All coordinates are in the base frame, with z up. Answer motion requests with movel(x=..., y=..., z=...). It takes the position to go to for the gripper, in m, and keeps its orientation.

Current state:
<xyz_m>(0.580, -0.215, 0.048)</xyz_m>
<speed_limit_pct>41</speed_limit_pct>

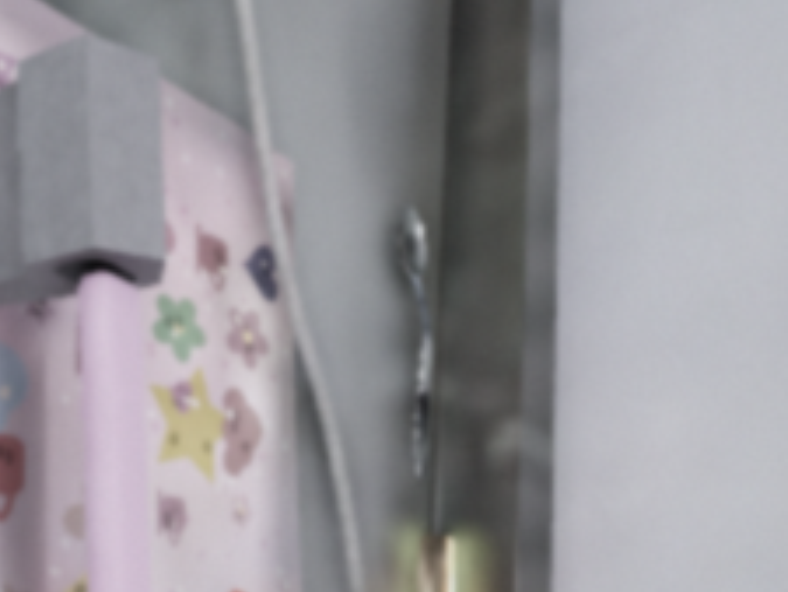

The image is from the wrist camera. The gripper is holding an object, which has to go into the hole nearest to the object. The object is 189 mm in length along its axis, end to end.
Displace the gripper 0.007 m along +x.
movel(x=0.587, y=-0.215, z=0.048)
